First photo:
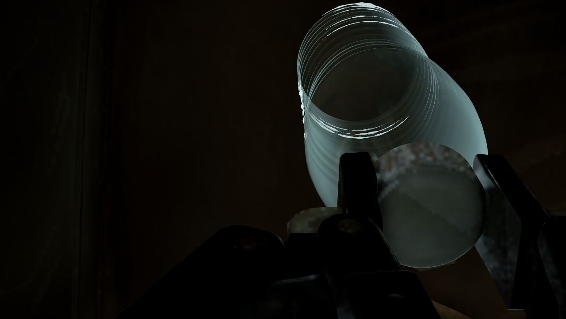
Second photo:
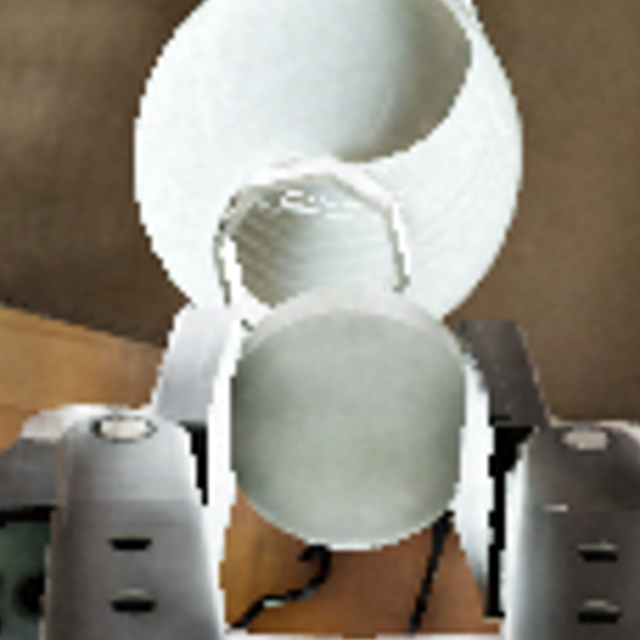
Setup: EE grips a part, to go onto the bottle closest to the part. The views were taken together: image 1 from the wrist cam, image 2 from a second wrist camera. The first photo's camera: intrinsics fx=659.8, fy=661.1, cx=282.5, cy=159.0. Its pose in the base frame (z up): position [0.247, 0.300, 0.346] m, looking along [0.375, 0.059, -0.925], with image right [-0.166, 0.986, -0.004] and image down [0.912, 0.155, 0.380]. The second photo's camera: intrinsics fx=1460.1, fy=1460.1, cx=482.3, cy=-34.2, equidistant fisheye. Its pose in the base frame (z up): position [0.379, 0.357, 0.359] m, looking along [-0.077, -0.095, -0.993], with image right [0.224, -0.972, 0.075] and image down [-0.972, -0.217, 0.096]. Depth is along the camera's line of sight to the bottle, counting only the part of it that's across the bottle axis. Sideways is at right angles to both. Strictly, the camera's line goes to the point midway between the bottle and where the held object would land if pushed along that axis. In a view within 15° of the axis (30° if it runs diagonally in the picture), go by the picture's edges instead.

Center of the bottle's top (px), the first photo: (429, 232)
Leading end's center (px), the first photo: (418, 195)
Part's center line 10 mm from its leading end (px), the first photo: (425, 214)
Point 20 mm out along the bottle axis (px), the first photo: (446, 272)
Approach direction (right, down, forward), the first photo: [0.00, -0.38, 0.93]
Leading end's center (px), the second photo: (350, 400)
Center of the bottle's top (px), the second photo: (309, 266)
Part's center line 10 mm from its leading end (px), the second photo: (350, 431)
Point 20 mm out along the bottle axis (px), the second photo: (302, 321)
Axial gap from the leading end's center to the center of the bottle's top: 7.1 mm
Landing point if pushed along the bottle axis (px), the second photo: (351, 378)
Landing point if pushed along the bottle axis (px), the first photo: (413, 183)

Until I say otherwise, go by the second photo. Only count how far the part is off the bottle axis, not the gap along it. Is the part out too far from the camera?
Yes

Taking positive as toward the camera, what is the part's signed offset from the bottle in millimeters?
-14.3 mm

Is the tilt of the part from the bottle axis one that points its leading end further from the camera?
Yes

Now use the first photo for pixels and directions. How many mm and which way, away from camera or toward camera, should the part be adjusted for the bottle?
15.5 mm away from the camera.

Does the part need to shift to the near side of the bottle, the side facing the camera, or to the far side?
far
